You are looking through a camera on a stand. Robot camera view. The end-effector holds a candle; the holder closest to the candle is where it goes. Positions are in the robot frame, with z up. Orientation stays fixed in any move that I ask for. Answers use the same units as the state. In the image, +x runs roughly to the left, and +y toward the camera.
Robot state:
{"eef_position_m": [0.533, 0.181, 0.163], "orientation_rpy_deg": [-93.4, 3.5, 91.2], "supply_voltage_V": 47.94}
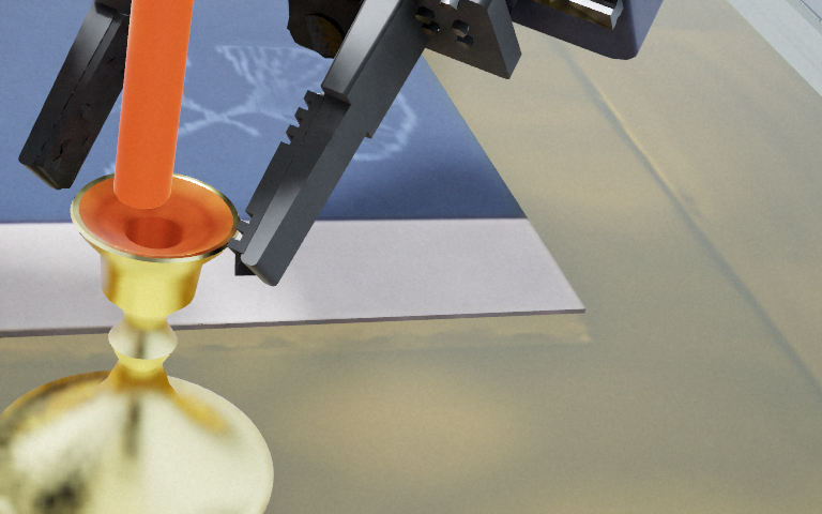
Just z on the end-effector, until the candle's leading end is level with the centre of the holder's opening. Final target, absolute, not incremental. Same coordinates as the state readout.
[0.533, 0.181, 0.157]
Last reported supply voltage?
47.94 V
